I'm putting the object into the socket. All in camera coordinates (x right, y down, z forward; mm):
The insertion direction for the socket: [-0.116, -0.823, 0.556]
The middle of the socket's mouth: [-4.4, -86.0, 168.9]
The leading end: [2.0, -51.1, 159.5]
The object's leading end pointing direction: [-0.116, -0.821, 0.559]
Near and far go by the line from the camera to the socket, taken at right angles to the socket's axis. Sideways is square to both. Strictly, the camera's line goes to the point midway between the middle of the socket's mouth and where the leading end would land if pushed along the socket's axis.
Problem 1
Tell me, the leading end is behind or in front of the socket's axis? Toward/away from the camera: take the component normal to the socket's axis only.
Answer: Behind
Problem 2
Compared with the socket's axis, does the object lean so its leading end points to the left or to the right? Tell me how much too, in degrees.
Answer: 0°
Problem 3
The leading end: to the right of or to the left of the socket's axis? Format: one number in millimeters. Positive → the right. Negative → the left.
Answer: 0
